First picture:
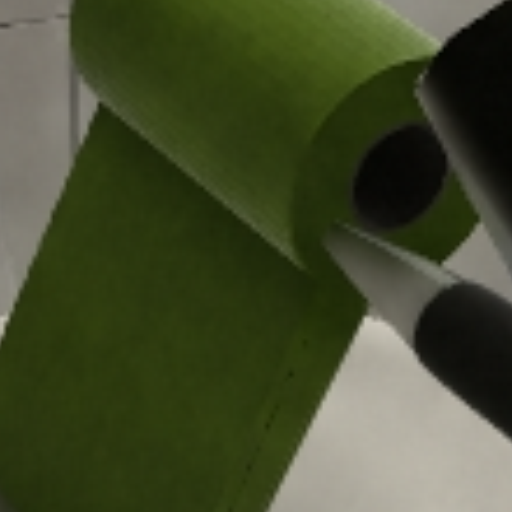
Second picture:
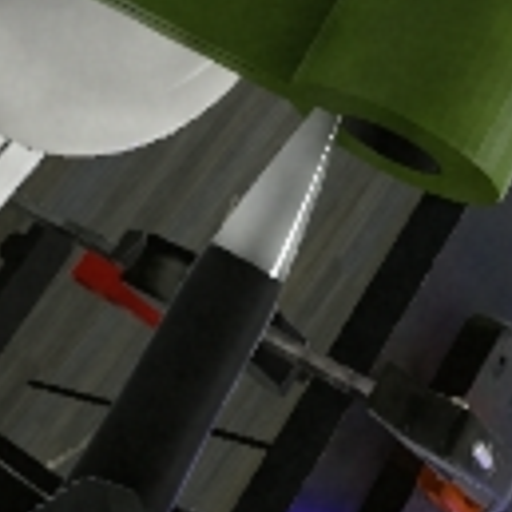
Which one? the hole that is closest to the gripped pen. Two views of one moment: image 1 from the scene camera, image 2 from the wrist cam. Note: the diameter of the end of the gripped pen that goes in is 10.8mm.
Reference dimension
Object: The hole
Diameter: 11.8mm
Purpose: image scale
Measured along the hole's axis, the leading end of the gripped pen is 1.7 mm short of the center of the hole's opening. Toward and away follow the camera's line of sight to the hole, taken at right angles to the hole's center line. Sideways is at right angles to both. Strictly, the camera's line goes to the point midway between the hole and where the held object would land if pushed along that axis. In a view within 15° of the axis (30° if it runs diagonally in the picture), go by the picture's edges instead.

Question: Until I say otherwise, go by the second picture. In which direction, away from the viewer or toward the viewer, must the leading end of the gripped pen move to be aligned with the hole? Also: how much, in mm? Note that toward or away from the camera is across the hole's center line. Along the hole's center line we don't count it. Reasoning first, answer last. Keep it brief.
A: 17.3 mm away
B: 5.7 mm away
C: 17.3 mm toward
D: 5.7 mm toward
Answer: The second picture: leading end at (328, 115), hole at (390, 145)
The first picture: leading end at (335, 234), hole at (401, 177)
Let g be the gap along the axis, d the offset away from the second picture's camera, and s the offset to the right in the second picture
s ≈ -7.8 mm
In the second picture it looks 0.2 mm out along the axis: 0.97 g + 0.24 d + 0.01 s = 0.2
In the first picture it looks -1.8 mm out along the axis: 0.7 g + 0.7 d - 0.13 s = -1.8
Solving: g = 1.7 mm, d = -5.7 mm
Final answer: B
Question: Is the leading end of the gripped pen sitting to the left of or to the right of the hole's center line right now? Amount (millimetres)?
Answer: Left, 7.8 mm
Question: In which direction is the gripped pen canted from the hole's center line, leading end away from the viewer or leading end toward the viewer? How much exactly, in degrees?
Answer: Toward, 4°
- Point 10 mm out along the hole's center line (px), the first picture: (456, 219)
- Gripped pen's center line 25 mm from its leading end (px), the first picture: (488, 352)
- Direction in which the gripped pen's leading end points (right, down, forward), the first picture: [-0.60, -0.42, 0.69]
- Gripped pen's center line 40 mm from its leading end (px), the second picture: (152, 433)
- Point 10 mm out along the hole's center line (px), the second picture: (350, 220)
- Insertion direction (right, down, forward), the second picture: [0.50, -0.84, 0.20]
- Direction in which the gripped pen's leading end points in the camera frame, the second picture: [0.50, -0.86, 0.13]
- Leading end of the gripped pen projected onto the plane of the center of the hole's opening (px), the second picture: (335, 102)
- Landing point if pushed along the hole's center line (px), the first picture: (326, 227)
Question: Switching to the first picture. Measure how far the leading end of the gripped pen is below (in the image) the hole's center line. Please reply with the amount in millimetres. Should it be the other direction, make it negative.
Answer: +8.8
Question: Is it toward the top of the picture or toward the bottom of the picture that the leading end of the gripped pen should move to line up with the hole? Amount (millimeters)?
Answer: Up, 8.8 mm
